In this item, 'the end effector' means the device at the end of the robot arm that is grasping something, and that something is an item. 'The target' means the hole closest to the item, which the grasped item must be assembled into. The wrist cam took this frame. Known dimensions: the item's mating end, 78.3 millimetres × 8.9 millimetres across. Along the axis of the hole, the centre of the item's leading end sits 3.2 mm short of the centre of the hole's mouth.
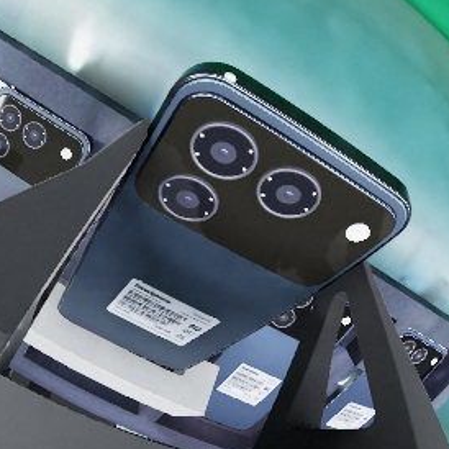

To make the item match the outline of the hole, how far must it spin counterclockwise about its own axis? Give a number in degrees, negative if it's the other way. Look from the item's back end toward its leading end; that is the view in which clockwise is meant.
-2
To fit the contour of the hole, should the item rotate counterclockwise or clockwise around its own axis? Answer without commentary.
Clockwise
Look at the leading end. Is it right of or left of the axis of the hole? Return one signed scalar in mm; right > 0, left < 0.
-2.7
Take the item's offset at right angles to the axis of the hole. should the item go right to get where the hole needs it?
yes
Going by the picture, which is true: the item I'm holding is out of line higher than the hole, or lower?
lower
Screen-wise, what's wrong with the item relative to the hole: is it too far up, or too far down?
It's too far down on the screen.
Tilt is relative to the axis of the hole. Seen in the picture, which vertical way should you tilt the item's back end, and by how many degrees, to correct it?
Down, 7°
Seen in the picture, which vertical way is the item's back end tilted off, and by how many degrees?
Up, 7°
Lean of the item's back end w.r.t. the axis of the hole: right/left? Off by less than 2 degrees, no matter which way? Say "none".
none
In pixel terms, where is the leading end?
(121, 340)
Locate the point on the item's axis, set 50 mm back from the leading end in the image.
(155, 309)
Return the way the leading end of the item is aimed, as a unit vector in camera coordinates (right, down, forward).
[-0.46, 0.63, 0.62]
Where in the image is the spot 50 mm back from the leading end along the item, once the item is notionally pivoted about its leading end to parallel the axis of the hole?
(153, 320)
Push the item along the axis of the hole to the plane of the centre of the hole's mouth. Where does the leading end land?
(119, 341)
